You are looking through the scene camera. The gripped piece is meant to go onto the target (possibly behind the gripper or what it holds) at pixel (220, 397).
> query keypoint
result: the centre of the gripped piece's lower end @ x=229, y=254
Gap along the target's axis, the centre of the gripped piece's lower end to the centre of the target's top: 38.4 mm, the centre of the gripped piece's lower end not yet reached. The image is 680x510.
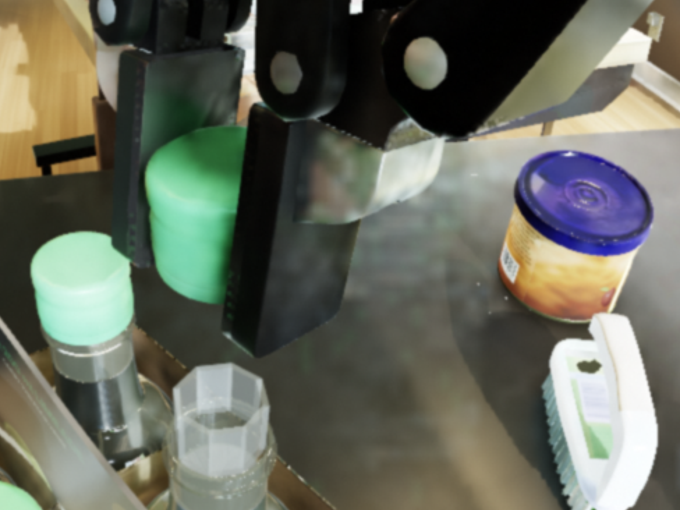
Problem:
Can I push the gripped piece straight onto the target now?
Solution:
No. Swing the gripped piece's back end 3° right, pivoting on its bottom. Then slide it straight on.
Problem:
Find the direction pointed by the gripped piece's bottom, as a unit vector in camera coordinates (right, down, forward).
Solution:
[0.08, 0.81, 0.57]
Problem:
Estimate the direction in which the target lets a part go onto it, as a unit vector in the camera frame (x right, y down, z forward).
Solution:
[0.03, 0.83, 0.56]
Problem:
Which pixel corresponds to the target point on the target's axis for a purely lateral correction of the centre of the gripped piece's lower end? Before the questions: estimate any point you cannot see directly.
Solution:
x=223, y=250
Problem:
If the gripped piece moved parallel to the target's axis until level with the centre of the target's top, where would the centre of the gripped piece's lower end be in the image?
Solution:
x=225, y=401
